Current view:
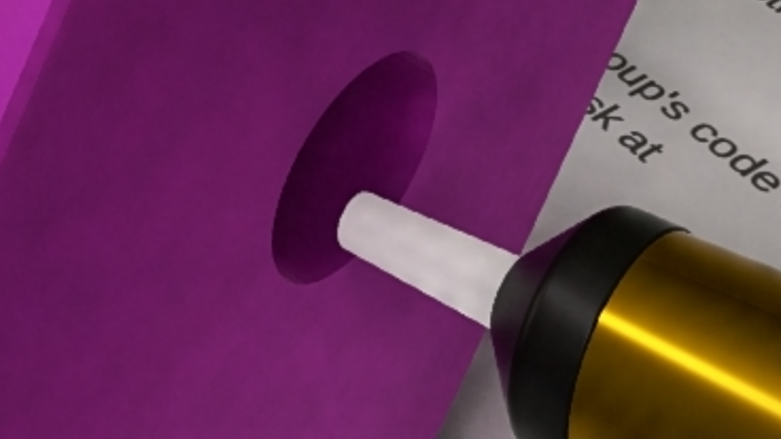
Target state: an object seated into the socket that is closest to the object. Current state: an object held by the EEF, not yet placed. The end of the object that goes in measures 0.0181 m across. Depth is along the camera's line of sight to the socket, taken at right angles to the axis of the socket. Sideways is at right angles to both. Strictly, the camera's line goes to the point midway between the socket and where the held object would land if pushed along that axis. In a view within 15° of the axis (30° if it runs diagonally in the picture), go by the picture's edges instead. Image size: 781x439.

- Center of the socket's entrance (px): (358, 168)
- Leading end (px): (356, 220)
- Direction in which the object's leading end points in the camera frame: [-0.73, -0.23, 0.64]
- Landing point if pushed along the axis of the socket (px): (327, 200)
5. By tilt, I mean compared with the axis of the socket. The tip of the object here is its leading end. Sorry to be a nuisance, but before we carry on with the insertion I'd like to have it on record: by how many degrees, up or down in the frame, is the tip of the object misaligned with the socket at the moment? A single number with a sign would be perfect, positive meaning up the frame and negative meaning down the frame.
-6.3°
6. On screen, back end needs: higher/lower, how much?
Lower, 6.3°
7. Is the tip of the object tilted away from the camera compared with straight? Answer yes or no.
yes
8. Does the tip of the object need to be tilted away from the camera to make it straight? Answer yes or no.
no
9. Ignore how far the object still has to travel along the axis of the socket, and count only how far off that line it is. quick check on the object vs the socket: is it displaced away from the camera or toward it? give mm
toward the camera, 1.9 mm
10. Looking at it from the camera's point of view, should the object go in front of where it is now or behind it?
behind
